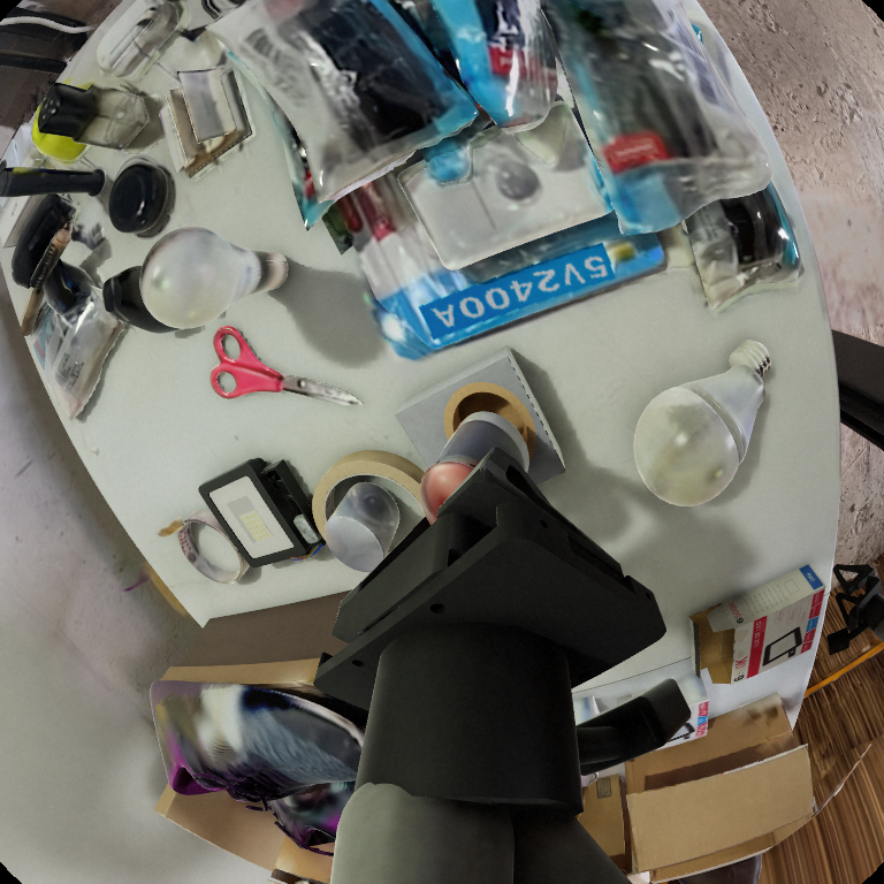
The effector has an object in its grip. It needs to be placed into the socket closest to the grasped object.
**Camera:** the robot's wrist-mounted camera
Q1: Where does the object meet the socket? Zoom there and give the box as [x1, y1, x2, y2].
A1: [400, 360, 590, 550]
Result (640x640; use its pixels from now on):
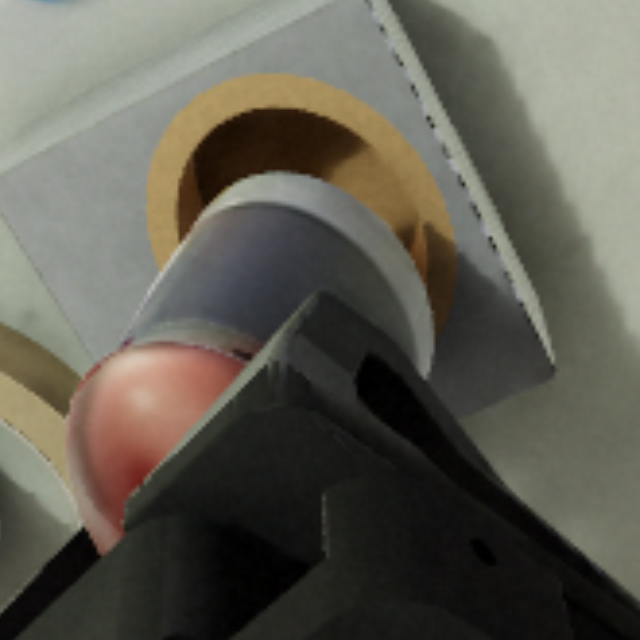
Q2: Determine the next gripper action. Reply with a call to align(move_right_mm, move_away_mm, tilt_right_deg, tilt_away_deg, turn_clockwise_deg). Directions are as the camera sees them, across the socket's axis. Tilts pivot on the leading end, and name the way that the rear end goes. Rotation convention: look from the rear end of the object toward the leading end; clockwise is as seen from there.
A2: align(-2.2, -6.7, 9, 3, 0)
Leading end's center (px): [309, 309]
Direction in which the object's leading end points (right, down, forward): [0.29, -0.34, 0.90]
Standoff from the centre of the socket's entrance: 12.9 mm
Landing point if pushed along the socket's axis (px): [311, 278]
